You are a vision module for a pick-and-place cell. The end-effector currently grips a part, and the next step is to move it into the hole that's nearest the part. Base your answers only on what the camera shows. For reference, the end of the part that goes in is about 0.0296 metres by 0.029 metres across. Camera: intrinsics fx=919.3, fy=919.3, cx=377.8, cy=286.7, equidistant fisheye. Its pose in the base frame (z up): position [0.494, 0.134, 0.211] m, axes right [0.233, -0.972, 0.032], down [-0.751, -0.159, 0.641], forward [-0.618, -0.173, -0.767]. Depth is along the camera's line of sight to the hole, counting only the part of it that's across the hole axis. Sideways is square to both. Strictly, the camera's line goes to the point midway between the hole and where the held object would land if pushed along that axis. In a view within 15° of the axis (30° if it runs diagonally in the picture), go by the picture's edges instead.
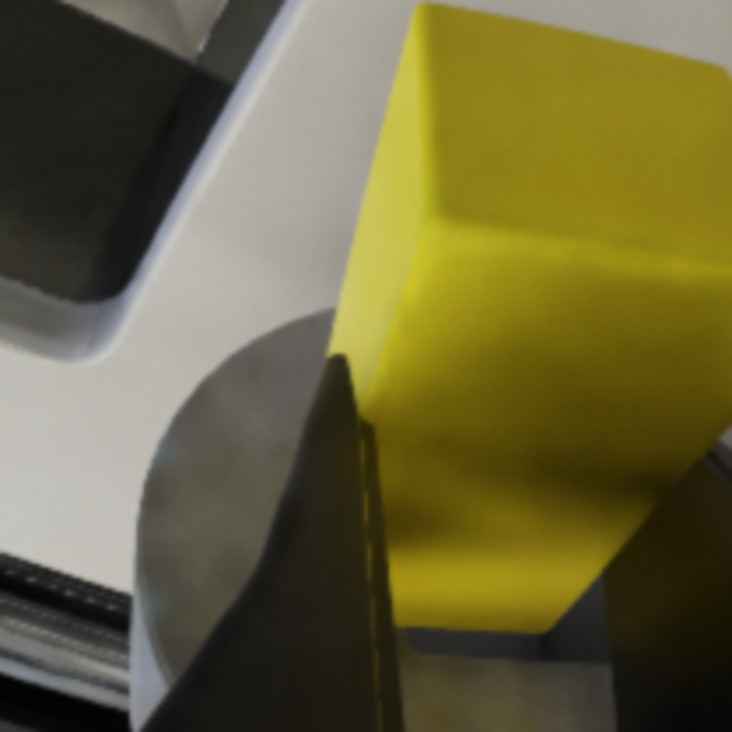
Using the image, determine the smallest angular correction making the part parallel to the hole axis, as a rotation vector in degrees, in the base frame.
[0, 8, -3]
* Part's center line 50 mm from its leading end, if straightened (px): (580, 175)
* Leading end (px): (426, 519)
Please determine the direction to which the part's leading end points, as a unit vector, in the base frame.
[-0.99, -0.05, -0.14]
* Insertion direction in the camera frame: [-0.23, 0.75, 0.62]
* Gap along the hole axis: 5 mm
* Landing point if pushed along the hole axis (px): (416, 540)
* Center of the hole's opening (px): (528, 549)
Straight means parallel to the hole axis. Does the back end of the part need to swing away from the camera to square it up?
Yes
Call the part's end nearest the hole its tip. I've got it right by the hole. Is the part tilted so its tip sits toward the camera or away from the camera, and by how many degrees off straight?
Tip away from the camera, 8.3°
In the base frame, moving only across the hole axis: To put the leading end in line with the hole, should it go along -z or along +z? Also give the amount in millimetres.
0 mm
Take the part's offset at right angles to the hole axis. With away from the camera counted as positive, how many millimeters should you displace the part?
7 mm
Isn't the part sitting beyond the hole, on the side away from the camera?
No
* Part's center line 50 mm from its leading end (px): (567, 222)
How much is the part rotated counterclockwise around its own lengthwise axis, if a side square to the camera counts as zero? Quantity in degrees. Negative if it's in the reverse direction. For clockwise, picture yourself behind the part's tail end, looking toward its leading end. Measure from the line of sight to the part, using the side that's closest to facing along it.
24.0
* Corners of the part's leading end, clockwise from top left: (313, 408), (529, 431), (548, 635), (301, 620)
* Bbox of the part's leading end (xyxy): [301, 408, 548, 635]
